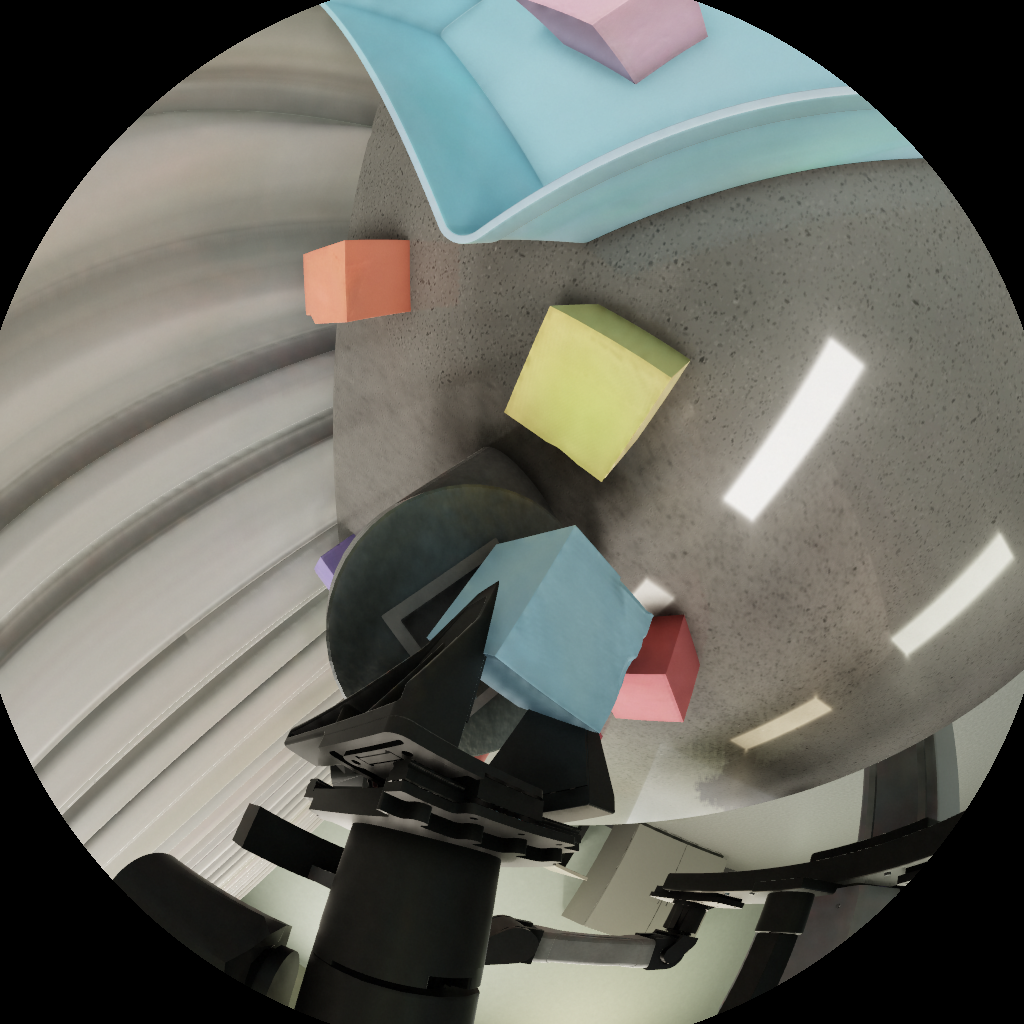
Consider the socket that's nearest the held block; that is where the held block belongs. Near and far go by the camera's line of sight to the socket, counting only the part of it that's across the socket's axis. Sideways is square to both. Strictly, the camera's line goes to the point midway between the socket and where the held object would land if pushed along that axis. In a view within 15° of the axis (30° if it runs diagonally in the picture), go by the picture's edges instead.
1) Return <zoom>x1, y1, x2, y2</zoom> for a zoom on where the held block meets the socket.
<zoom>350, 510, 630, 790</zoom>
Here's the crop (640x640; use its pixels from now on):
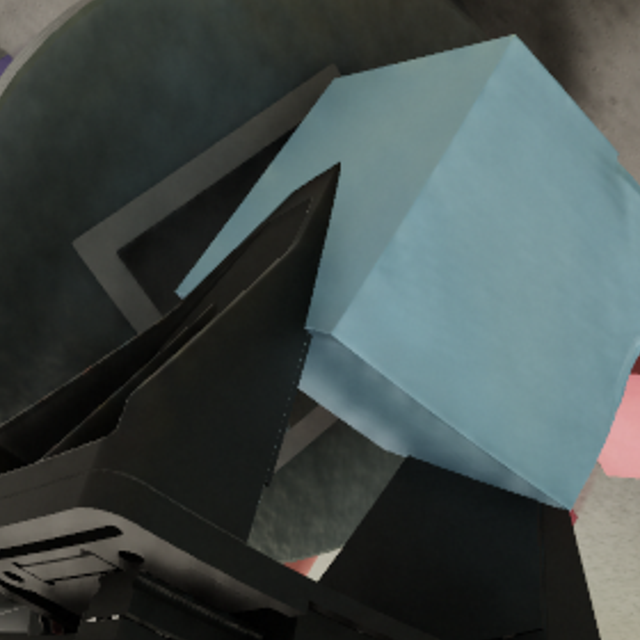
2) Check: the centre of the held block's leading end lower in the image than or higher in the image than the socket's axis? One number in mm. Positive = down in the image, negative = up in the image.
-10.2
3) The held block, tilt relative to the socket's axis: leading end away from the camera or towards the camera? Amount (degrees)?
0°
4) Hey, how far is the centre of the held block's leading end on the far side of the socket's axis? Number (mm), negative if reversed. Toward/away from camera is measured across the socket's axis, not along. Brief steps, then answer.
Leading end at [356, 268], socket at [294, 282]
Gap along the axis ≈ 18.2 mm
Pushed straight in, it lands at [323, 251]
Its miss has a component of 8.8 px away from the camera
Scale that way ≈ 3.67 px/mm
Offset = 8.8 / 3.67 = 2.4 mm
Answer: 2.4
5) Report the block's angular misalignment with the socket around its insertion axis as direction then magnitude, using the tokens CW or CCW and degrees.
CCW 14
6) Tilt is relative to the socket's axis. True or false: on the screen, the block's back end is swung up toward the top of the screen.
True
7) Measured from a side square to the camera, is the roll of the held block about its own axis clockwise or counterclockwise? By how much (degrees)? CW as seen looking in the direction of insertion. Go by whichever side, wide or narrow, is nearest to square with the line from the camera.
31° clockwise
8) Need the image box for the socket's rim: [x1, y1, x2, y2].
[115, 102, 444, 447]
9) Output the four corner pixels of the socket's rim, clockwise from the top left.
[115, 252], [324, 102], [444, 300], [266, 447]
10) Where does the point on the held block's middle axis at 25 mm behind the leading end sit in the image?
[425, 275]
